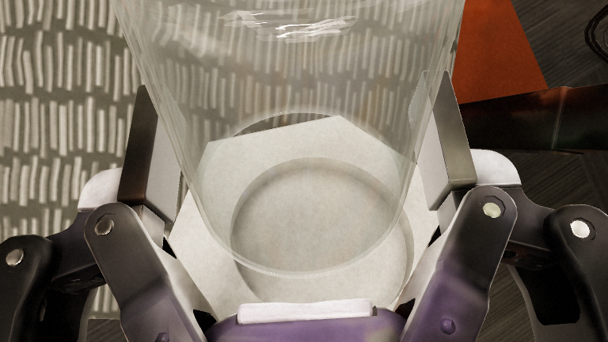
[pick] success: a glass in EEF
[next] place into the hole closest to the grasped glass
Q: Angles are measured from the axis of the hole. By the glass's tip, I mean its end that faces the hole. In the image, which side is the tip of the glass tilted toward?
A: Right
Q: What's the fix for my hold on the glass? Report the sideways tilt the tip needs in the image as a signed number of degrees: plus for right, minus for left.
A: -8°
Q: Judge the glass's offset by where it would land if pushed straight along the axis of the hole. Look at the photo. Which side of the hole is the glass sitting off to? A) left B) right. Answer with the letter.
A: A
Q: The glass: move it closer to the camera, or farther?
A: Closer
